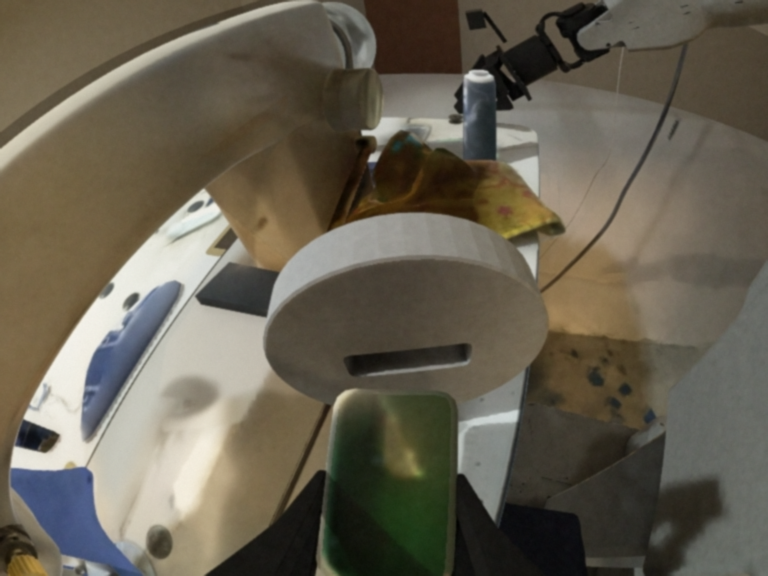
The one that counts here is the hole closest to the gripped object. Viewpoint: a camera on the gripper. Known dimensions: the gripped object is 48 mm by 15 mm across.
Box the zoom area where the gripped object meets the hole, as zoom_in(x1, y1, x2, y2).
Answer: zoom_in(210, 216, 570, 576)
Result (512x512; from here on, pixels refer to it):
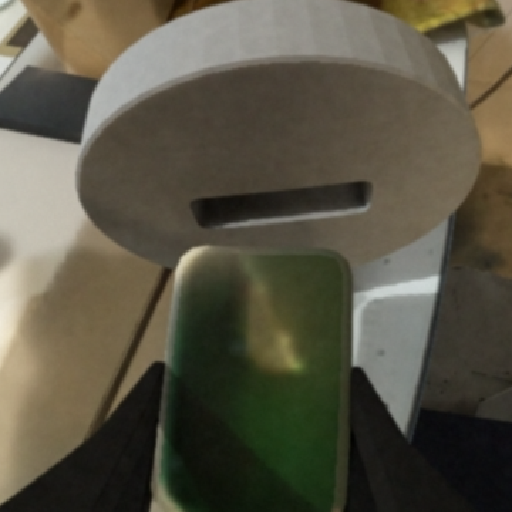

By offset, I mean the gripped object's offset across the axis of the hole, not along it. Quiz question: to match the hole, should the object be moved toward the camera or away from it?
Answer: Toward it

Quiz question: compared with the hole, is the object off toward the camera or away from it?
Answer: Away from it

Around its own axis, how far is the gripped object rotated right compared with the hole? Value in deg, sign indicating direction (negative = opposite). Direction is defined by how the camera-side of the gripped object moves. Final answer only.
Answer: -0.2

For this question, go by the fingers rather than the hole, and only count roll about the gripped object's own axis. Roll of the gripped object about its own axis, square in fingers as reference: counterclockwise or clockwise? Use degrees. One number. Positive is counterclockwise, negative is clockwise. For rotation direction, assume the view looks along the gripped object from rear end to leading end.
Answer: +7.4

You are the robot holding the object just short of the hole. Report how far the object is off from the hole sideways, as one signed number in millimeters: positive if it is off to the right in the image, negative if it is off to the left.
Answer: -5.5 mm

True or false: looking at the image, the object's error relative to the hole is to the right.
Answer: False

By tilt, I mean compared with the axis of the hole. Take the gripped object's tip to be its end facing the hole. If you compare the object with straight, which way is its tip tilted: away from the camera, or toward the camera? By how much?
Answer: Toward the camera, 7.0 degrees

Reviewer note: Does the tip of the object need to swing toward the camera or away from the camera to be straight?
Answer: The tip needs to swing 7.0° away from the camera.

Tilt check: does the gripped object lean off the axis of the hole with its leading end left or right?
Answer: right

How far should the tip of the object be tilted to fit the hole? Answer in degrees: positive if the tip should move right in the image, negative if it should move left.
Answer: -7.0°

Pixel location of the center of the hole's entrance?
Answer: [282, 207]

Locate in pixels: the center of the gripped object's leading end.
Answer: [266, 252]

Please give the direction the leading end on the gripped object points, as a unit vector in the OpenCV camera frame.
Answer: [0.07, -0.83, 0.56]

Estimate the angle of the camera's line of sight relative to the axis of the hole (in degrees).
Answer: 60.5°

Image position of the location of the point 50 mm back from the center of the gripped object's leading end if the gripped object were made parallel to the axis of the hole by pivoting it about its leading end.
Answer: [277, 431]

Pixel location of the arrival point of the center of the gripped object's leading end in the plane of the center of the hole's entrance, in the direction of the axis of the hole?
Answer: [263, 215]

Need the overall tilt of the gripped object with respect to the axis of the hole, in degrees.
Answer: 9.9°

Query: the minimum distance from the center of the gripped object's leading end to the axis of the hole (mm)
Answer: 7.0 mm
